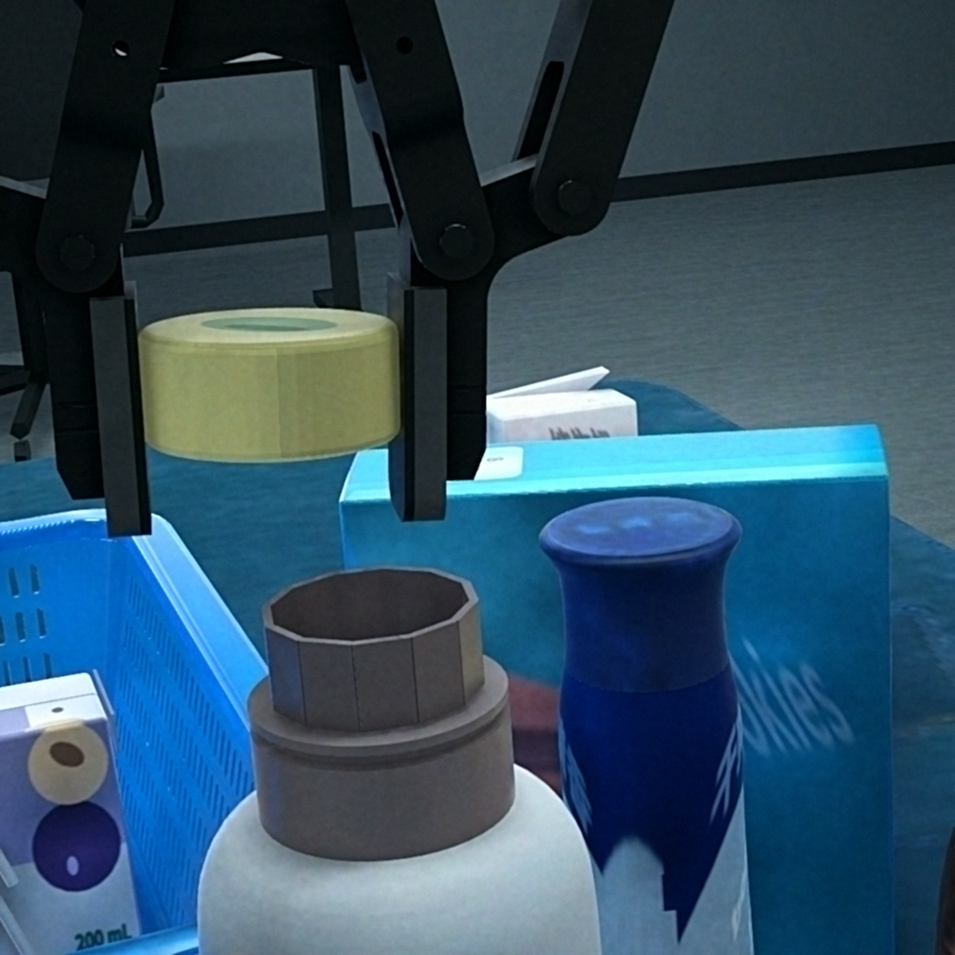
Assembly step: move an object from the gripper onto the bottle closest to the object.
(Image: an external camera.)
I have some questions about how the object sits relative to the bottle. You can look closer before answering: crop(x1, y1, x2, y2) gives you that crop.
crop(10, 260, 550, 800)
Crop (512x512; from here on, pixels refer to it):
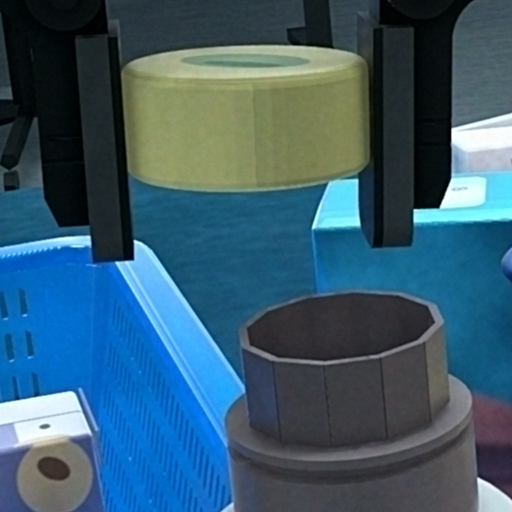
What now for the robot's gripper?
Swing the object's tail end 3.5 degrees left and 3.9 degrees closer to the camera, pivoting on its lower end. Shift the object 12.4 mm right and 8.9 mm closer to the camera. Then slide it straight on.
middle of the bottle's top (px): (340, 325)
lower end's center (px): (249, 168)
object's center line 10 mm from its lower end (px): (246, 108)
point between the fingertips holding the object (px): (250, 210)
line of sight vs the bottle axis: 69.6 degrees
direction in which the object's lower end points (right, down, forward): [0.02, 0.98, 0.22]
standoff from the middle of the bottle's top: 25.9 mm
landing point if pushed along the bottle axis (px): (264, 314)
